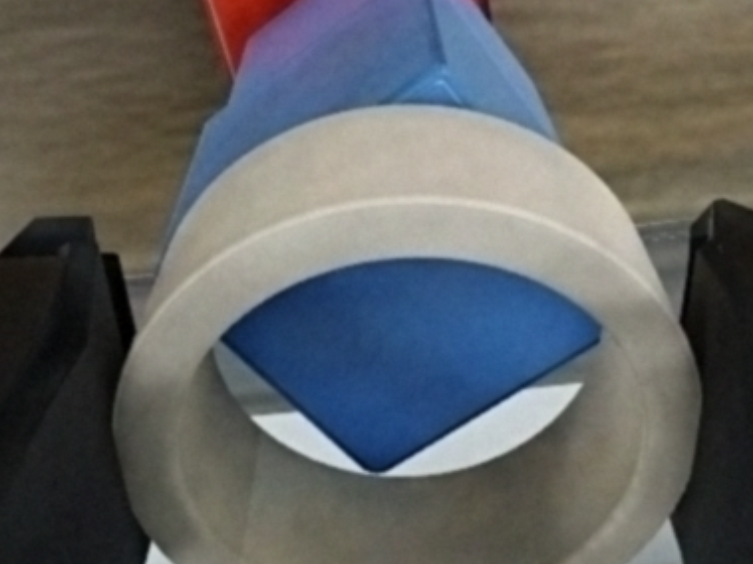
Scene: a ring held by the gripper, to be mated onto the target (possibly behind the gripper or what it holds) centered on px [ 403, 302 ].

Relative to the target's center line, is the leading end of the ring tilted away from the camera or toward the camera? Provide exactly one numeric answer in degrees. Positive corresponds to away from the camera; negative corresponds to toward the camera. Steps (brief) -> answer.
If it were straight, the ring would be seen about 36° from end-on
It's seen about 36° from end-on
Its rear end leans 36 - 36 = 0°
Answer: 0
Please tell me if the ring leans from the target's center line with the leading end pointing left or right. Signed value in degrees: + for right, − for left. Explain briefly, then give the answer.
Leading end at (409, 329)
10 mm back along its center line: (412, 409)
If it were straight, that would be at (415, 409)
The difference has a component of 2.7 px left
At about 13.52 px/mm, that's 2.7 / 13.52 = 0.2 mm
Its rear end leans asin(0.2 / 10) = 1° that way, so its leading end points right
Answer: 1
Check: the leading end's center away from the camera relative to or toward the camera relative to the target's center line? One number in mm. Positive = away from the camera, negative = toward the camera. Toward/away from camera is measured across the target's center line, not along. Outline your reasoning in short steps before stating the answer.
Leading end at (409, 329), target at (403, 302)
Gap along the axis ≈ 0.9 mm
Pushed straight on, it lands at (408, 323)
Its miss has a component of 21.9 px away from the camera
Scale that way ≈ 9.86 px/mm
Offset = 21.9 / 9.86 = 2.2 mm
Answer: 2.2
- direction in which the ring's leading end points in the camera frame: [-0.08, -0.50, 0.86]
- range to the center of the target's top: 7.9 cm
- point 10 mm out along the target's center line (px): (409, 378)
